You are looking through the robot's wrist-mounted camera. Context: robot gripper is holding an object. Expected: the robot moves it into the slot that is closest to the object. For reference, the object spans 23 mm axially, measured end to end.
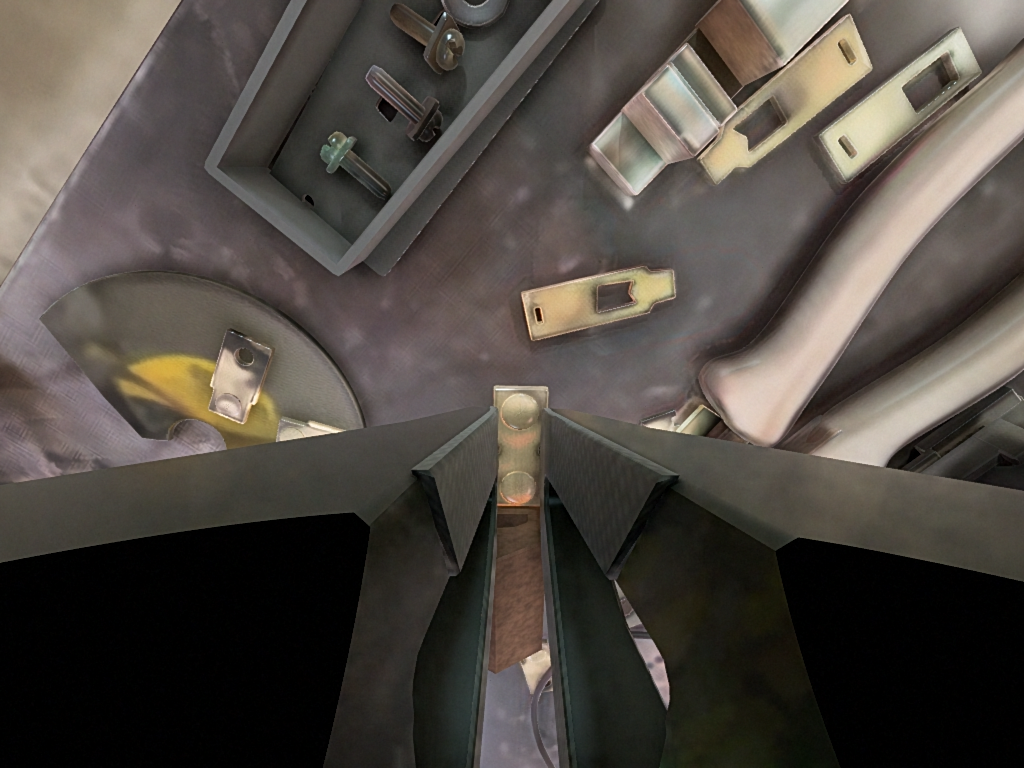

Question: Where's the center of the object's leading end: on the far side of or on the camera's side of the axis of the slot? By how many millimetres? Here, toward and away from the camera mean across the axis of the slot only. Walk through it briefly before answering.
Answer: Leading end at (517, 505), slot at (497, 520)
Gap along the axis ≈ 0.9 mm
Pushed straight in, it lands at (517, 509)
Its miss has a component of 11.4 px away from the camera
Scale that way ≈ 3.35 px/mm
Offset = 11.4 / 3.35 = 3.4 mm
Final answer: 3.4 mm to the far side
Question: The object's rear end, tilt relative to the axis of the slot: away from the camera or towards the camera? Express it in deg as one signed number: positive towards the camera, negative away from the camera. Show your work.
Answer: Leading end at (517, 505)
20 mm back along its center line: (520, 406)
If it were straight, that would be at (519, 409)
The difference has a component of 2.9 px away from the camera
At about 2.34 px/mm, that's 2.9 / 2.34 = 1.2 mm
Its rear end leans asin(1.2 / 20) = 3° that way, so its leading end points towards the camera
Final answer: -3
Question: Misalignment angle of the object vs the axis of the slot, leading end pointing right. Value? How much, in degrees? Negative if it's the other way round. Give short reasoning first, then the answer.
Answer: Leading end at (517, 505)
20 mm back along its center line: (520, 406)
If it were straight, that would be at (519, 409)
The difference has a component of 1.1 px right
At about 5.71 px/mm, that's 1.1 / 5.71 = 0.2 mm
Its rear end leans asin(0.2 / 20) = 1° that way, so its leading end points left
Final answer: -1
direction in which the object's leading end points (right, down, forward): [-0.02, 0.95, 0.30]
